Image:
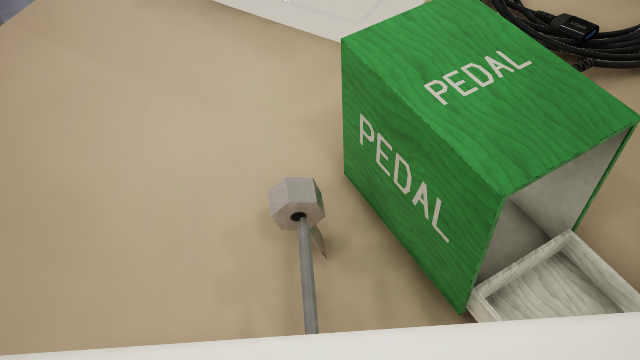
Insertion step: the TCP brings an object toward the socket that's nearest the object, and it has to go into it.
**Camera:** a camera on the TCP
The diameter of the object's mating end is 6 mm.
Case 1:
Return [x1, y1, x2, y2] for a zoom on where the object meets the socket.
[260, 190, 360, 290]
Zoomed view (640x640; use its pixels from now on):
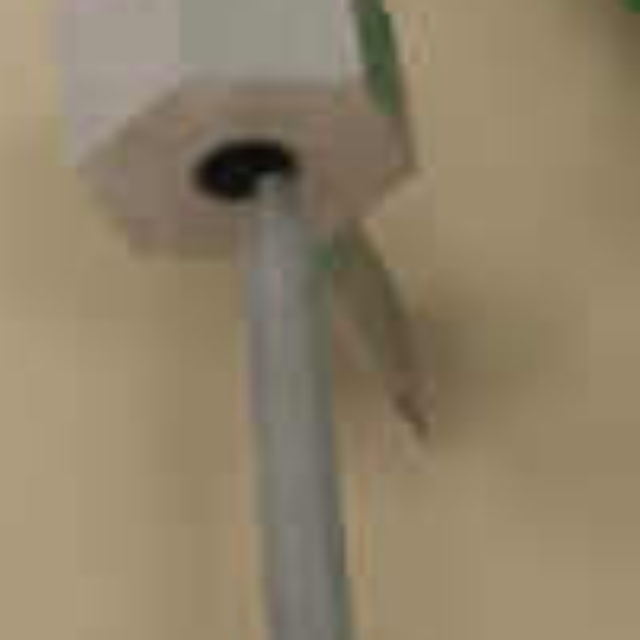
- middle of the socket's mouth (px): (246, 170)
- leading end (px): (273, 179)
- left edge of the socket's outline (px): (200, 177)
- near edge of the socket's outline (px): (242, 144)
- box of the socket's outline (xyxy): [200, 143, 292, 197]
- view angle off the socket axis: 55 degrees
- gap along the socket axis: 3 mm
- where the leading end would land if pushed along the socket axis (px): (269, 151)

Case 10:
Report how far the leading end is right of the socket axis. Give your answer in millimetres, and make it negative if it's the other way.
2

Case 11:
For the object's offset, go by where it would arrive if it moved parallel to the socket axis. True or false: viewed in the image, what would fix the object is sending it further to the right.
False

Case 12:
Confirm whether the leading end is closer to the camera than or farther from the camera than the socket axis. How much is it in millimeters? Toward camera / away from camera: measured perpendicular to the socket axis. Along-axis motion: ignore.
2 mm closer

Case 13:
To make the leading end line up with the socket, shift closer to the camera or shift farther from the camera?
farther

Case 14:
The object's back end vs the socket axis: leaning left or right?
left

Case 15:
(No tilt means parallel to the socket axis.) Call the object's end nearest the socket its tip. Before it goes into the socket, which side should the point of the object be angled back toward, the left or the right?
It should be angled back toward the left.
